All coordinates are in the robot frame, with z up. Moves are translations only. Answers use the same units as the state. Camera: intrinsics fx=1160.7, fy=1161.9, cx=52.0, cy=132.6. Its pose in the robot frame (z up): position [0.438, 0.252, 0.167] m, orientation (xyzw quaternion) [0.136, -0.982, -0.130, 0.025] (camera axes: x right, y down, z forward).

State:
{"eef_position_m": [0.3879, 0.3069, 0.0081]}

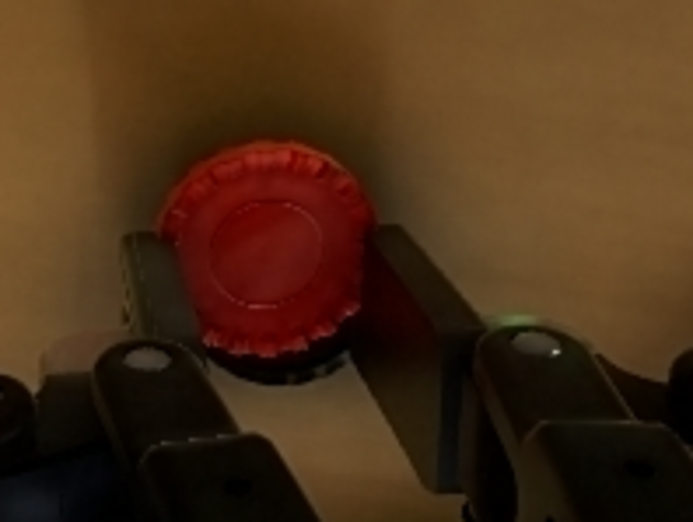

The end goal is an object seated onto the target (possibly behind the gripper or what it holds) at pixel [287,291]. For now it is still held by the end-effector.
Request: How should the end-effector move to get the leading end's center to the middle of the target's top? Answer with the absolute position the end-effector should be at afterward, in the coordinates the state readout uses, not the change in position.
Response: [0.3807, 0.3142, 0.0050]

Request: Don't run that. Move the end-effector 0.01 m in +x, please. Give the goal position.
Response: [0.3979, 0.3069, 0.0081]
